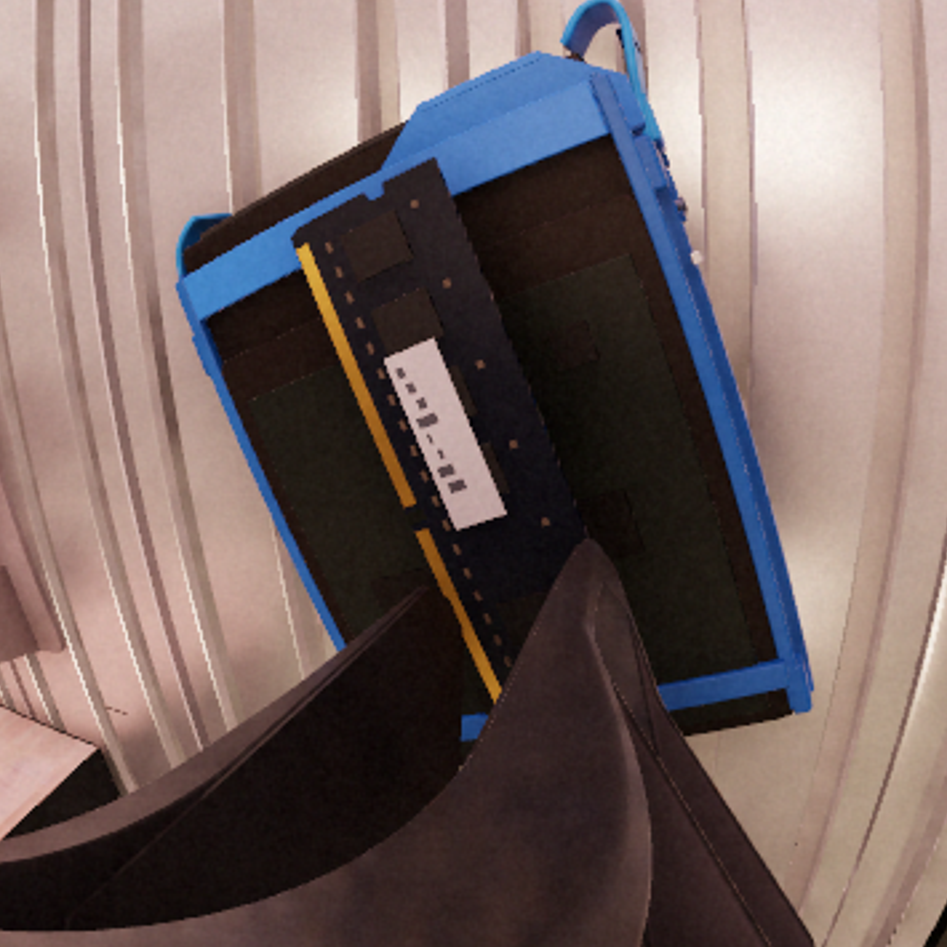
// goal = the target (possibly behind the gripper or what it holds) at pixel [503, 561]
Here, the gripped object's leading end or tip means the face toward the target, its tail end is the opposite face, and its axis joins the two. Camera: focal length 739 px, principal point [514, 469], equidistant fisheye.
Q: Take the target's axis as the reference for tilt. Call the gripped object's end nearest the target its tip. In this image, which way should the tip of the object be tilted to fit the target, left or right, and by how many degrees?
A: Right, 2 degrees
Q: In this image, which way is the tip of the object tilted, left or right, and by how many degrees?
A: Left, 2 degrees
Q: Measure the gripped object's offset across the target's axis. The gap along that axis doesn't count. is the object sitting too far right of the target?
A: yes
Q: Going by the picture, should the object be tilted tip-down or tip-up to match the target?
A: tip-up
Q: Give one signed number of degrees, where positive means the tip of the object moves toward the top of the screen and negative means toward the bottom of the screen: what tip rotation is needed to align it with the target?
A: 3
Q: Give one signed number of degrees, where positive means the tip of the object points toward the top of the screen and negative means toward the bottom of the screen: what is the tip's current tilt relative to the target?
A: -3
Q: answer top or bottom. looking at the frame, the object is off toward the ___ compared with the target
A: top
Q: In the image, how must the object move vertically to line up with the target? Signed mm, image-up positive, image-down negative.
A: -14 mm
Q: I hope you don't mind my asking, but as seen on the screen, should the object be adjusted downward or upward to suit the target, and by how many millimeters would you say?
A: Downward, 14 mm
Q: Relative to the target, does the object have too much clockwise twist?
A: No.
